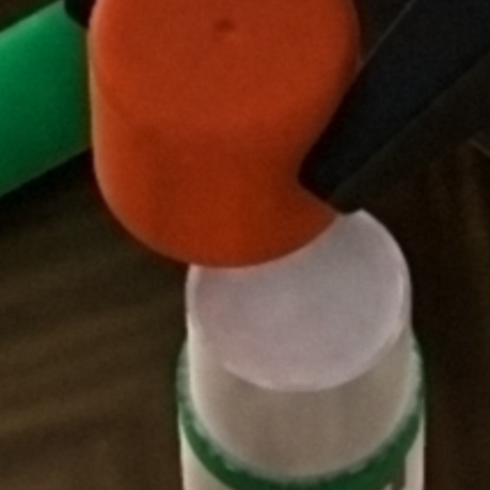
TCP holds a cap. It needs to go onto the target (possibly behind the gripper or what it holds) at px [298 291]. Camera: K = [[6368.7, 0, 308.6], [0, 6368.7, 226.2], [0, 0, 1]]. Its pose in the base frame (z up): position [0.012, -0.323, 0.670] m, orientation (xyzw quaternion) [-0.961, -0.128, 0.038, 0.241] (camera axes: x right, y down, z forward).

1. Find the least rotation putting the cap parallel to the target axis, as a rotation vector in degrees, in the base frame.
[1, 0, 0]
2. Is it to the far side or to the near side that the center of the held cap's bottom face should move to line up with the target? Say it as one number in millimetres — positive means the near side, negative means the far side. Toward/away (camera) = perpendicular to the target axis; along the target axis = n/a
-2.6
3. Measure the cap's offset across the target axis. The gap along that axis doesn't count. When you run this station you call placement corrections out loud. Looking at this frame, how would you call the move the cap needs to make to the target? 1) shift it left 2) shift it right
2
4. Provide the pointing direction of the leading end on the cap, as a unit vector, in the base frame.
[0.00, -0.01, -1.00]
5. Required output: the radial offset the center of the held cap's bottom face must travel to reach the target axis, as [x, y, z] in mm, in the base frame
[5.4, 4.4, 0.0]
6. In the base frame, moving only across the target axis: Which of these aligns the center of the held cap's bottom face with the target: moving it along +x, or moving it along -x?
+x
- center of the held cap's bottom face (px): [227, 151]
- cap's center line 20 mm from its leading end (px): [224, 47]
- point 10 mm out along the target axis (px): [297, 244]
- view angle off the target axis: 27.6 degrees
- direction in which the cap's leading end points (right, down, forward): [0.01, 0.48, 0.88]
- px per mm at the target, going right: 9.9
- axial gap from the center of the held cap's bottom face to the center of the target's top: 34.5 mm
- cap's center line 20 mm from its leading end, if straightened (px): [222, 48]
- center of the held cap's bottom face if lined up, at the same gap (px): [293, 125]
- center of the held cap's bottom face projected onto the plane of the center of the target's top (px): [235, 316]
